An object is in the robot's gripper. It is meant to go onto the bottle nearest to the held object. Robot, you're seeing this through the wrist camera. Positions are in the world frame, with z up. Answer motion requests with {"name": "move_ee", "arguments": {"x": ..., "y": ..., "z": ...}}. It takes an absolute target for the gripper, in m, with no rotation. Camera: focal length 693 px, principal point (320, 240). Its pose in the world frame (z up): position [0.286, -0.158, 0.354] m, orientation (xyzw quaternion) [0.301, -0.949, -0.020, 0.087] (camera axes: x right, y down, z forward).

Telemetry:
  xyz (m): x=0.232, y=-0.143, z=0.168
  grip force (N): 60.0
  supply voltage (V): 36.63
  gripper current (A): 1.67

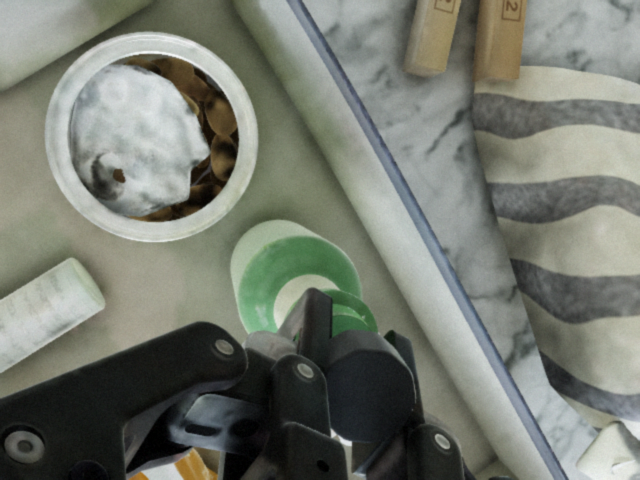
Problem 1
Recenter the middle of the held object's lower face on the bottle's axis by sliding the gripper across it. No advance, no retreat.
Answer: {"name": "move_ee", "arguments": {"x": 0.234, "y": -0.144, "z": 0.168}}
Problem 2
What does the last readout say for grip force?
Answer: 60.0 N
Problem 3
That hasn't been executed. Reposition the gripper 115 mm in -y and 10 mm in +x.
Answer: {"name": "move_ee", "arguments": {"x": 0.242, "y": -0.258, "z": 0.168}}
